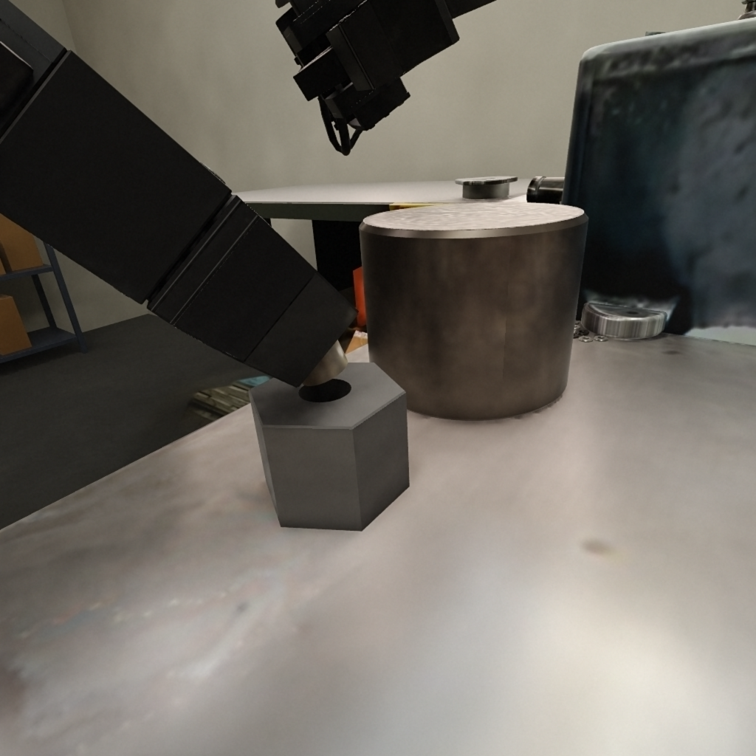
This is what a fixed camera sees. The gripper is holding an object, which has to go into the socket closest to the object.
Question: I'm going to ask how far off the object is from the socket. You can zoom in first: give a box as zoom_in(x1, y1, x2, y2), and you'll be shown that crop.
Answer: zoom_in(260, 330, 360, 430)
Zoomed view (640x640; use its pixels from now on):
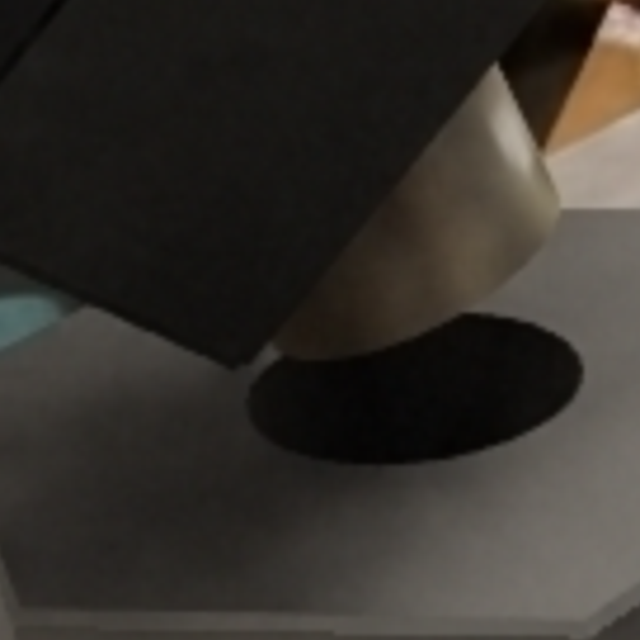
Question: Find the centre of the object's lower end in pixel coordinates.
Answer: (411, 261)
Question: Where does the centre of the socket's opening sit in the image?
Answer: (415, 384)
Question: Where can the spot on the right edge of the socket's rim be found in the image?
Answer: (583, 364)
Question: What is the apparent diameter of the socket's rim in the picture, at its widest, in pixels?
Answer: 338 px
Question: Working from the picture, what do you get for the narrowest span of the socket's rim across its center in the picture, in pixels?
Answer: 148 px
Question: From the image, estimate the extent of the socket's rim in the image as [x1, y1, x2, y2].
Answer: [247, 312, 583, 464]
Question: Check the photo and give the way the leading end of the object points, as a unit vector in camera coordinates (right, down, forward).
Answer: [0.37, 0.81, 0.46]
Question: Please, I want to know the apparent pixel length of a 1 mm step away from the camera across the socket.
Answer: 9.4
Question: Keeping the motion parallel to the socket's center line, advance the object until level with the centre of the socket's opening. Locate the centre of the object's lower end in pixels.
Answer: (425, 382)
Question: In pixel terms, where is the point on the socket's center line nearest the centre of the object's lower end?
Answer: (401, 264)
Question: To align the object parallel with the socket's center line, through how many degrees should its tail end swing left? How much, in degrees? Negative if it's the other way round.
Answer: -19
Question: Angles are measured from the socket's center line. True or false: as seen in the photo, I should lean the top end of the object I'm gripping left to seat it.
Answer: False
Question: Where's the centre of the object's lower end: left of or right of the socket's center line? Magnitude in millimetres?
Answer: right, 0.5 mm
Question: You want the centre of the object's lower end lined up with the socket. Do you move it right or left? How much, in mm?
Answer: left, 0.5 mm
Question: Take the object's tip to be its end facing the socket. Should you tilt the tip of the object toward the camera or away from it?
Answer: toward
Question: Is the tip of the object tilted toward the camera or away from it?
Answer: away
